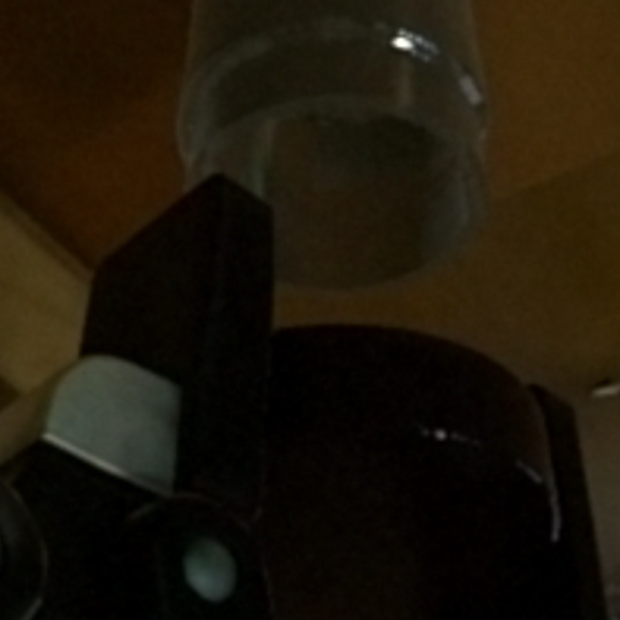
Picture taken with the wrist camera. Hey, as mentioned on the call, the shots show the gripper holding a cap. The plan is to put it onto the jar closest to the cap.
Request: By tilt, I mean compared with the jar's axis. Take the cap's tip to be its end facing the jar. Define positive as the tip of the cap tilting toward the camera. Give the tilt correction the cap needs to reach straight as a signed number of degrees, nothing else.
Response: 5
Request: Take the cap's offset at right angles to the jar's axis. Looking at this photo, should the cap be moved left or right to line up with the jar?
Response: It should be moved right.
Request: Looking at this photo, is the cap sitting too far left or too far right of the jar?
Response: It's sitting too far left.
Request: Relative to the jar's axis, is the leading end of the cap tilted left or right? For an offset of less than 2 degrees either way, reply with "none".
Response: none
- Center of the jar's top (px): [336, 206]
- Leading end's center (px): [335, 455]
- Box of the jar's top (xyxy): [182, 94, 487, 298]
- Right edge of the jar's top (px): [489, 200]
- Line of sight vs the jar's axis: 49 degrees
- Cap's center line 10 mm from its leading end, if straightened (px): [337, 539]
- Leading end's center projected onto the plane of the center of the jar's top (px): [330, 208]
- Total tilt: 5 degrees
